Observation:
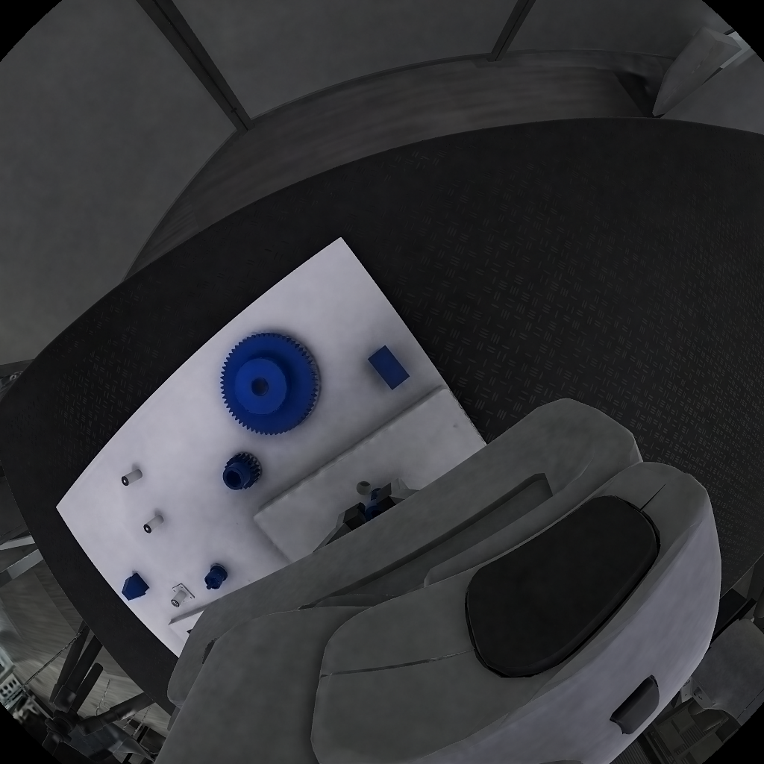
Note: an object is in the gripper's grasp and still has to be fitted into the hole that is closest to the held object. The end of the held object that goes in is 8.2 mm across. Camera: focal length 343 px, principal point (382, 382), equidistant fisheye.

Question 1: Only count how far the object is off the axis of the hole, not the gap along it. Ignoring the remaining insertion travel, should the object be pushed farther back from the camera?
No.

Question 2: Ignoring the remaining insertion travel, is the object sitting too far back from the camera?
Yes.

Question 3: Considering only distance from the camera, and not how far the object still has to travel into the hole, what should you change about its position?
Move it closer to the camera

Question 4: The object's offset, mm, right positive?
9.0 mm

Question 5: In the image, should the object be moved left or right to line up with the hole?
Left
